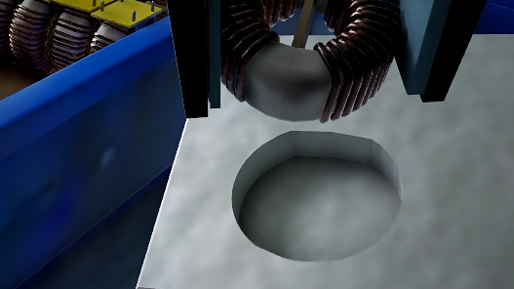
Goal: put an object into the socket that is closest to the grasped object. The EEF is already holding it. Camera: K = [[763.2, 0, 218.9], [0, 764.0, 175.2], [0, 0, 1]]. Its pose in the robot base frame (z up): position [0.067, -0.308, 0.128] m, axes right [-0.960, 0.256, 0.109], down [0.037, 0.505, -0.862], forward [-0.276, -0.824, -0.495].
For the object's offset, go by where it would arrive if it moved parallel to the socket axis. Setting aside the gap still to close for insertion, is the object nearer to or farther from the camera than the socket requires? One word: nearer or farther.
farther

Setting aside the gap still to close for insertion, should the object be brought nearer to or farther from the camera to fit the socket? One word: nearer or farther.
nearer

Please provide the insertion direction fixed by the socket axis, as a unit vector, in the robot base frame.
[-0.37, -0.27, -0.89]

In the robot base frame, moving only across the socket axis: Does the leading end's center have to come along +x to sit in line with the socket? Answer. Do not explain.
Yes

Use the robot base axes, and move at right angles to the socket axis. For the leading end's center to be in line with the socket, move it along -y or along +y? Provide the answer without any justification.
+y

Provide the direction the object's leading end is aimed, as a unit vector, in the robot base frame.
[-0.21, -0.48, -0.85]

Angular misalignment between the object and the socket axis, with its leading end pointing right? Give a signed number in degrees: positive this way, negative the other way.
-11.0

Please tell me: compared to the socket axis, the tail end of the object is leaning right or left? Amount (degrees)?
Right, 11.0°

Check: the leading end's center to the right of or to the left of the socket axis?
Right

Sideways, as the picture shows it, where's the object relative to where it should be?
Too far right

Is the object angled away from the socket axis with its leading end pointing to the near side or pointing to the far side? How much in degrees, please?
Far side, 10.5°
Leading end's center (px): (298, 57)
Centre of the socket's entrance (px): (315, 190)
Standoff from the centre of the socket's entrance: 39 mm
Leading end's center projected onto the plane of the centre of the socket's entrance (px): (315, 172)
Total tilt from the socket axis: 15.2°
